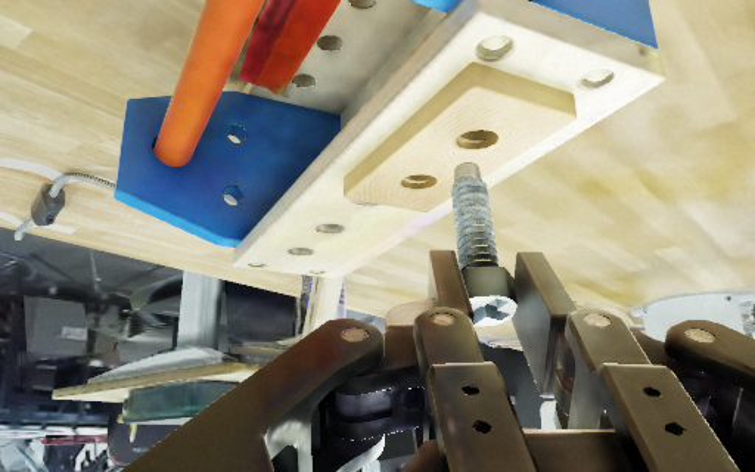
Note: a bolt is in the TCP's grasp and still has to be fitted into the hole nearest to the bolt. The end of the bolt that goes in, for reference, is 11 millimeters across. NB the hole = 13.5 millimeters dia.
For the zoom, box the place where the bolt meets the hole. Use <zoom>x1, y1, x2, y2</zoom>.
<zoom>350, 40, 570, 260</zoom>
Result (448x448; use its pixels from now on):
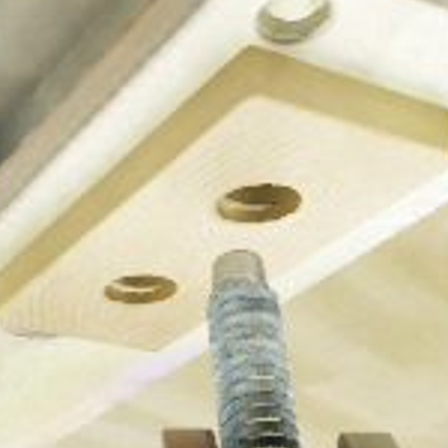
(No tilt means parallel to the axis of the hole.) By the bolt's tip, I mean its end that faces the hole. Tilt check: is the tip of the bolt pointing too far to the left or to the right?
left
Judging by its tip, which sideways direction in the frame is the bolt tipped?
Left
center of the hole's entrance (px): (259, 205)
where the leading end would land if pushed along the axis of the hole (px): (232, 206)
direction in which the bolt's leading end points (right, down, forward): [-0.02, -0.83, 0.56]
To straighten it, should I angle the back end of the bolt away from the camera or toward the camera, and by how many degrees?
Away from the camera, 15 degrees
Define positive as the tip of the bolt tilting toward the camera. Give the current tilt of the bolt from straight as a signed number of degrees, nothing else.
-15
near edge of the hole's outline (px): (258, 184)
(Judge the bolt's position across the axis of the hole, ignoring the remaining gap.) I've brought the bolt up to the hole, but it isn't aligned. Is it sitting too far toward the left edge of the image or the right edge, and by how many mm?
The left edge, 4.2 mm
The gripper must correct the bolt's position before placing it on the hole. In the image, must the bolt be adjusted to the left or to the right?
To the right
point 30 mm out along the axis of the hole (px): (273, 381)
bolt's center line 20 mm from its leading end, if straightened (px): (246, 384)
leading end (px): (237, 264)
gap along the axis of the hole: 10.2 mm
